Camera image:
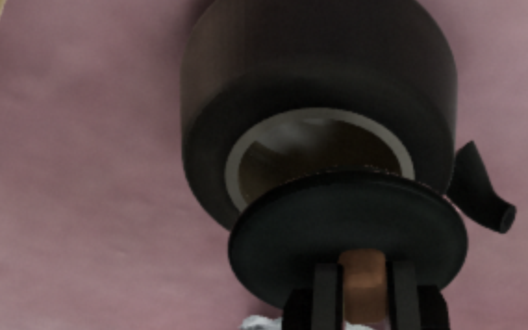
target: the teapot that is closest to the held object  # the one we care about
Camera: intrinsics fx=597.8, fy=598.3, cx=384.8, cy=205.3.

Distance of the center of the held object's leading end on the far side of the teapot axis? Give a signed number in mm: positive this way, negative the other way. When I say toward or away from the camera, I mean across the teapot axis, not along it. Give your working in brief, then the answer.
Leading end at (348, 219), teapot at (320, 183)
Gap along the axis ≈ 26.3 mm
Pushed straight in, it lands at (346, 153)
Its miss has a component of 29.9 px toward the camera
Scale that way ≈ 2.42 px/mm
Offset = 29.9 / 2.42 = 12.4 mm
Answer: -12.4
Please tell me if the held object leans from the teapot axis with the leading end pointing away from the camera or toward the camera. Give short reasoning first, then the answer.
If it were straight, the held object would be seen about 48° from end-on
It's seen about 51° from end-on
Its back end leans 51 - 48 = 3° away from the camera, so its leading end points toward the camera
Answer: Toward
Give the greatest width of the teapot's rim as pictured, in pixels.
165 px
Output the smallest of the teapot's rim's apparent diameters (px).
117 px
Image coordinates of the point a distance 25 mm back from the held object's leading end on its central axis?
(351, 300)
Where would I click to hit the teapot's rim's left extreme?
(237, 184)
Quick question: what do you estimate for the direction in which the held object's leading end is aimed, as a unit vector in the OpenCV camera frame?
[-0.07, -0.76, 0.65]
